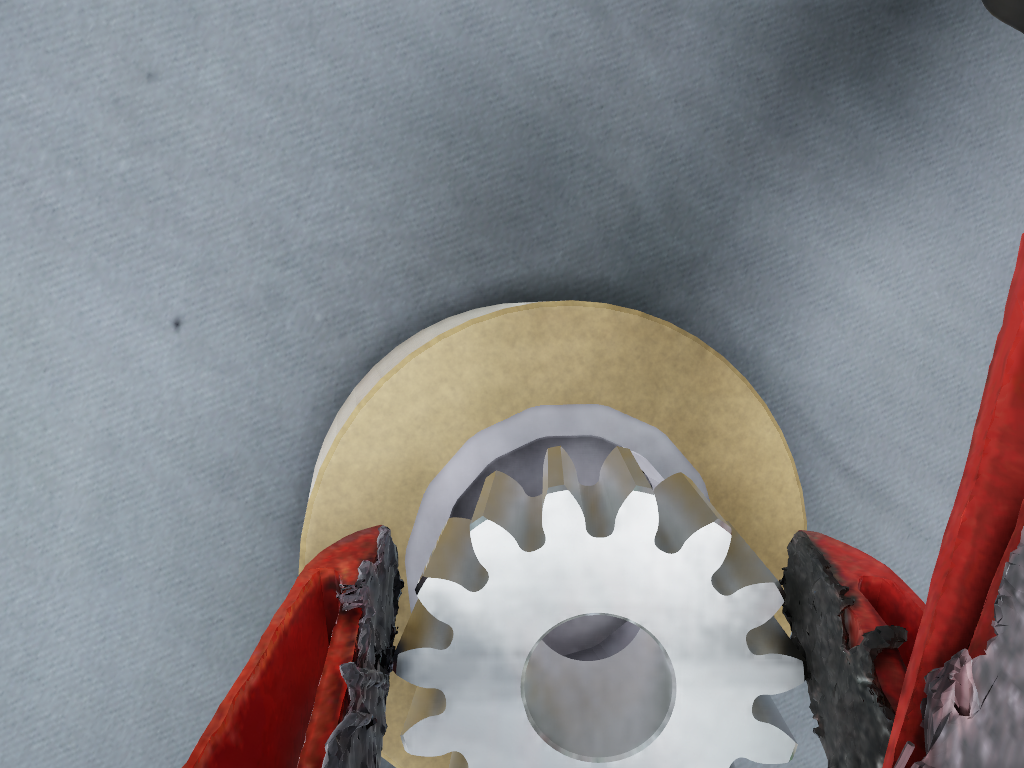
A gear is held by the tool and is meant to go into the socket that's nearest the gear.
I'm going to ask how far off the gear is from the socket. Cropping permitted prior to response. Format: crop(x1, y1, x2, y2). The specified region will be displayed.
crop(100, 158, 710, 768)
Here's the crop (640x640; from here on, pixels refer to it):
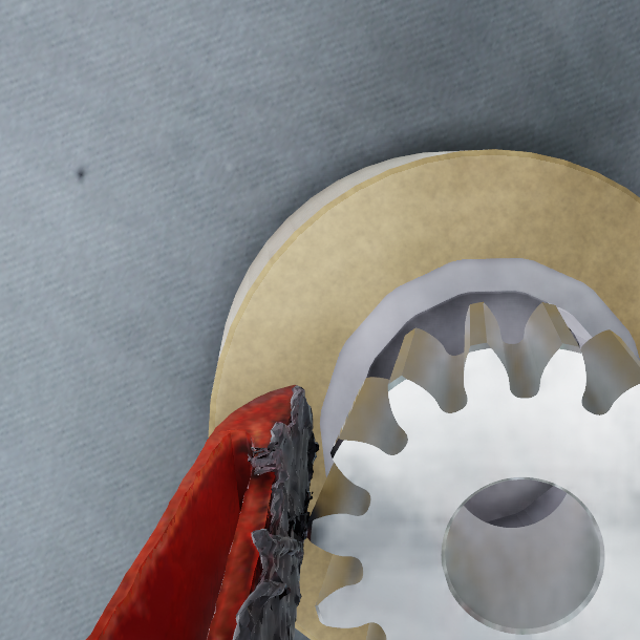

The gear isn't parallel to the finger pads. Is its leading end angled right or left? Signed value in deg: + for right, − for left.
+1

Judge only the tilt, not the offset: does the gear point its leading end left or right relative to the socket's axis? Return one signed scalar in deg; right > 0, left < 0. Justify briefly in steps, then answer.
Leading end at (510, 467)
20 mm back along its center line: (519, 533)
If it were straight, that would be at (562, 531)
The difference has a component of 41.9 px left
At about 9.33 px/mm, that's 41.9 / 9.33 = 4.5 mm
Its back end leans asin(4.5 / 20) = 13° that way, so its leading end points right
=> +13

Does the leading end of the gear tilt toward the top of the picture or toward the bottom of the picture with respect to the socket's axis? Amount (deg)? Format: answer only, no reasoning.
0°

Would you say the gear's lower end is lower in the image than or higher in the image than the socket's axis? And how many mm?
higher, 3.3 mm

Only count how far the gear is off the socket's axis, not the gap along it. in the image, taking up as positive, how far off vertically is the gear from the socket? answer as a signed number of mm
+3.3 mm

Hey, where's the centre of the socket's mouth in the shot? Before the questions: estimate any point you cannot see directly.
(491, 425)

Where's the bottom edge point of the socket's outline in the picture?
(490, 558)

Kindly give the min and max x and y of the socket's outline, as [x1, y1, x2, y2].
[354, 291, 619, 558]

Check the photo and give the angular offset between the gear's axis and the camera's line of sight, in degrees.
19°

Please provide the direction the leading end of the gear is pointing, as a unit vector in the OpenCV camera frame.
[0.04, -0.09, 1.00]

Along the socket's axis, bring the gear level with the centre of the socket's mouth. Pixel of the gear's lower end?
(460, 406)

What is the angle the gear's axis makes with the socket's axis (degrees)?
13°
